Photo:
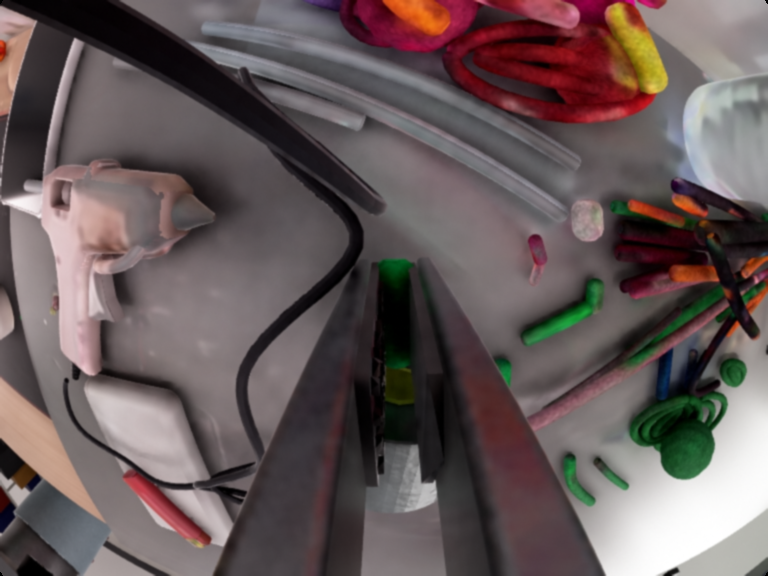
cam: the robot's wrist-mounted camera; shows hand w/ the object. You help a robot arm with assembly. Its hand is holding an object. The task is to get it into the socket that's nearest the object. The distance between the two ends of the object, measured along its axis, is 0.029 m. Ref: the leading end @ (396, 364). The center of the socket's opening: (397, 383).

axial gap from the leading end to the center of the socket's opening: 7.8 mm
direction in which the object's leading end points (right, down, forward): [0.03, 0.98, 0.17]
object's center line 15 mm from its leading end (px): (395, 311)
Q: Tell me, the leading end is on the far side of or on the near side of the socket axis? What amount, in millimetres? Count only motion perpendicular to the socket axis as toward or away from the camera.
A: near side, 2.6 mm
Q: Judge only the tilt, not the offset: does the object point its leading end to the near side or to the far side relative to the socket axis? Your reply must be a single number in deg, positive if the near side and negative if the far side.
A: 6
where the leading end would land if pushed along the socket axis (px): (392, 387)
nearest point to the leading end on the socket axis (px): (401, 360)
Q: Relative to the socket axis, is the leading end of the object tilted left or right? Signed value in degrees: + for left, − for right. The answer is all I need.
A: -10
